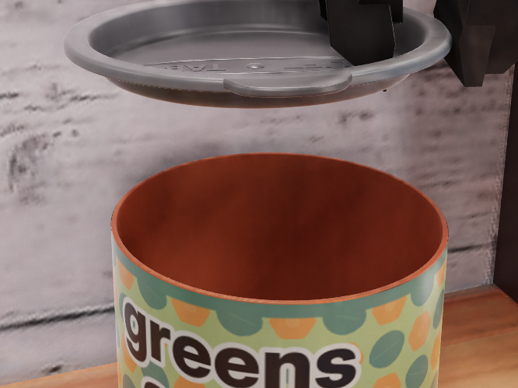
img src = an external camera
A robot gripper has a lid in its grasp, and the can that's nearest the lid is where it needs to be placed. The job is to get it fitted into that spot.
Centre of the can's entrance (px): [277, 218]
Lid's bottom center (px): [255, 68]
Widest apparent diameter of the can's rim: 325 px
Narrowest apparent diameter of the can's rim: 146 px
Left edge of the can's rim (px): [117, 214]
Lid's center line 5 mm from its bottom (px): [255, 40]
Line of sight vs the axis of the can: 64°
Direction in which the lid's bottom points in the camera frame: [0.03, 0.95, 0.30]
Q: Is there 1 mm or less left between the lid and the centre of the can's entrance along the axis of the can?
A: No
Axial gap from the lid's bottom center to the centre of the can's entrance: 33.0 mm
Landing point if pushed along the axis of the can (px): [252, 239]
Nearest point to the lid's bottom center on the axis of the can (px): [282, 52]
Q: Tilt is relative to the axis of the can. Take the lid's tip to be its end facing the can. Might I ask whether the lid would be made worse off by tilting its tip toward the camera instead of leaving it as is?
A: Yes
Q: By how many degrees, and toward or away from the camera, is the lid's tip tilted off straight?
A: 5 degrees, toward the camera.
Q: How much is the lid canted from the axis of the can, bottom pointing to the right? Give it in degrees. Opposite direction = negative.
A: 1
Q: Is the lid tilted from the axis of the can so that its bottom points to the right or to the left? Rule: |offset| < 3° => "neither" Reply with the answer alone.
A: neither
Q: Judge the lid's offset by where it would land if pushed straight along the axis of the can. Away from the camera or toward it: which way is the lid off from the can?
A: toward
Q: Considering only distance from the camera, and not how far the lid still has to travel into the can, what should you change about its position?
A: Move it farther from the camera
